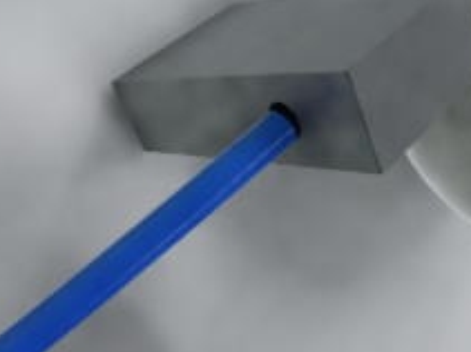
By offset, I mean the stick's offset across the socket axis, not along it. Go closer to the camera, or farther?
Farther.

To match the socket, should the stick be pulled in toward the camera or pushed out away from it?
Pushed out

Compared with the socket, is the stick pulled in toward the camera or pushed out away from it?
Pulled in

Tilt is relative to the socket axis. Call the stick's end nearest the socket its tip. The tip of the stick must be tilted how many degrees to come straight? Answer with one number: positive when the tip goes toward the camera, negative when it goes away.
-10°

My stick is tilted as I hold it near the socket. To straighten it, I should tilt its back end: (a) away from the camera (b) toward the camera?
b

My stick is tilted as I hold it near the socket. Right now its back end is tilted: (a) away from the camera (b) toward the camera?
a
